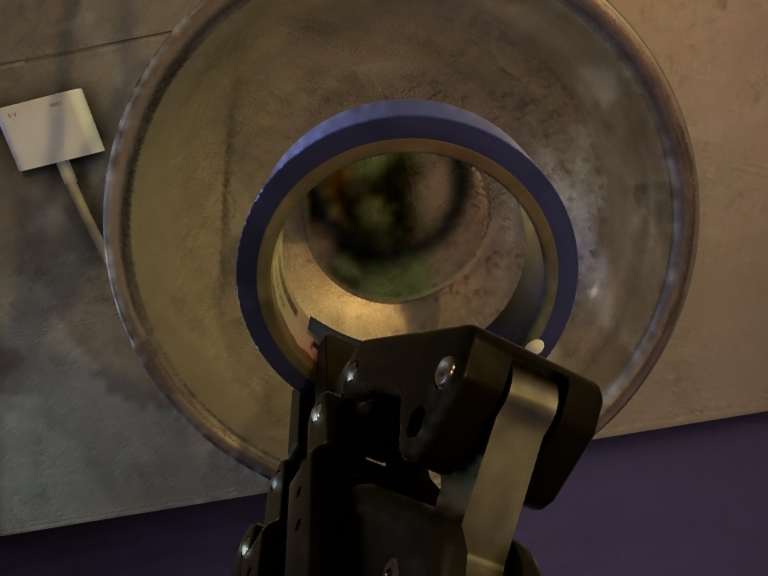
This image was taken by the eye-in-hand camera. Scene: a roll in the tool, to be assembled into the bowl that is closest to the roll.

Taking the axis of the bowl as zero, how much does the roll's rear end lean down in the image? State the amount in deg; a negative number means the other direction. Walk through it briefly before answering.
Leading end at [404, 254]
20 mm back along its center line: [406, 282]
If it were straight, that would be at [407, 272]
The difference has a component of 10.3 px down in the image
At about 3.41 px/mm, that's 10.3 / 3.41 = 3.0 mm
Its rear end leans asin(3.0 / 20) = 9° that way, so its leading end points up in the image
Answer: 9
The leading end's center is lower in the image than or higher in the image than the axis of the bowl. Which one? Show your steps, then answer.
Leading end at [404, 254], bowl at [403, 255]
Gap along the axis ≈ 13.8 mm
Pushed straight in, it lands at [402, 244]
Its miss has a component of 11.2 px up in the image
Scale that way ≈ 2.92 px/mm
Offset = 11.2 / 2.92 = 3.8 mm
Answer: higher
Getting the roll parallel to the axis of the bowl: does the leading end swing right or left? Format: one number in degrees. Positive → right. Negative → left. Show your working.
Leading end at [404, 254]
20 mm back along its center line: [406, 282]
If it were straight, that would be at [407, 272]
The difference has a component of 0.5 px left
At about 3.55 px/mm, that's 0.5 / 3.55 = 0.1 mm
Its rear end leans asin(0.1 / 20) = 0° that way
Answer: 0
